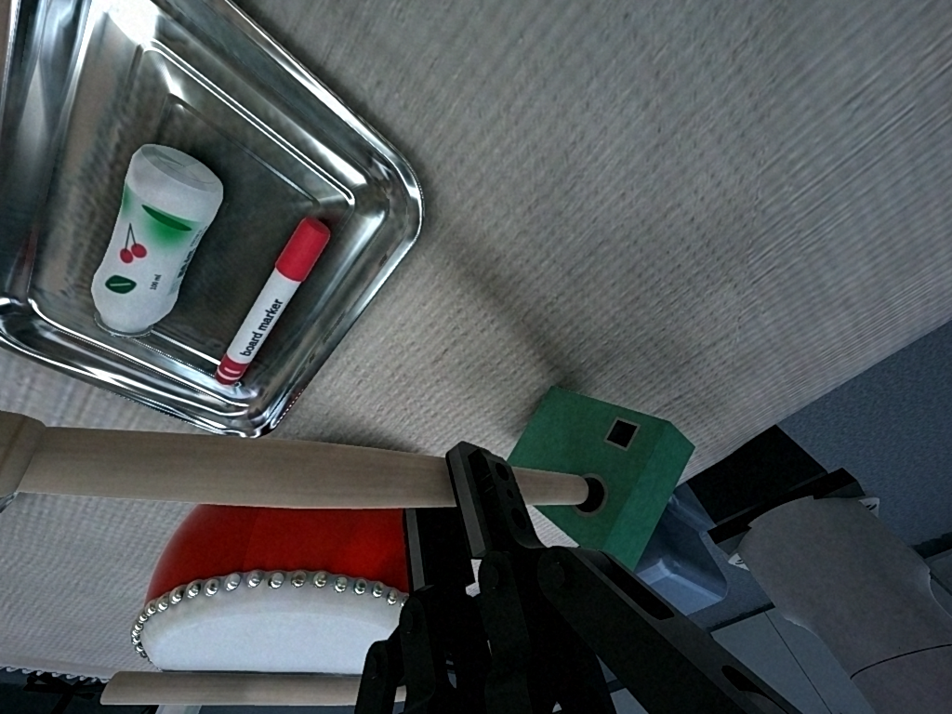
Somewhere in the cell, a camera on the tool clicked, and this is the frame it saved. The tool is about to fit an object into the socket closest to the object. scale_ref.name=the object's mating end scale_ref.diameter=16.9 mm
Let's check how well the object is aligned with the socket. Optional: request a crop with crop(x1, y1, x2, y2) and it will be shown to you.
crop(500, 400, 630, 530)
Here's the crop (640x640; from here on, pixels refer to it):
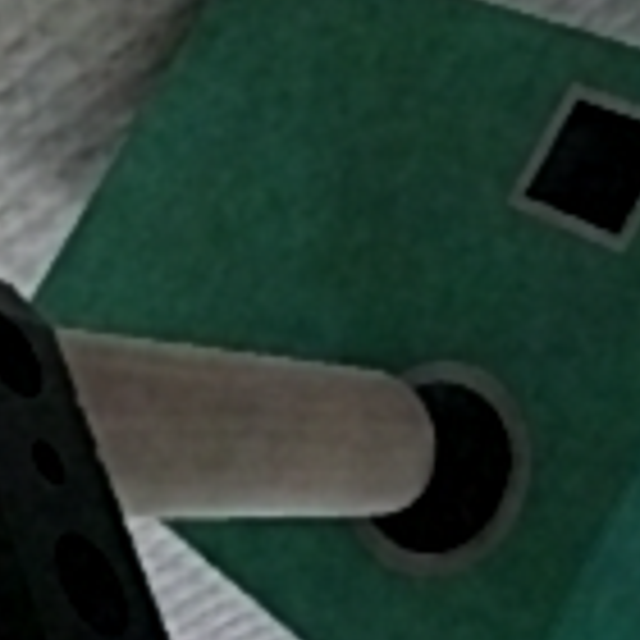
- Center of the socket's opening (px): (432, 465)
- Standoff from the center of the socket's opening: 7.3 mm
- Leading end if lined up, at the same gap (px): (399, 443)
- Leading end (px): (376, 440)
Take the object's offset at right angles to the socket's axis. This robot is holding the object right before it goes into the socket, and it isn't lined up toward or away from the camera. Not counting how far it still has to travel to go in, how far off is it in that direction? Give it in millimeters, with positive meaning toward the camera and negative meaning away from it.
-3.2 mm
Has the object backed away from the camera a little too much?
Yes
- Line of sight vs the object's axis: 23°
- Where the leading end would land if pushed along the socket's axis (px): (409, 462)
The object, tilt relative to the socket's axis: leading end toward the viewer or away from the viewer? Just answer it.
Away
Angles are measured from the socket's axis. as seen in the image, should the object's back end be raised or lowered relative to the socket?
it should be raised.
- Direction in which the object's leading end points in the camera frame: [0.61, 0.30, 0.73]
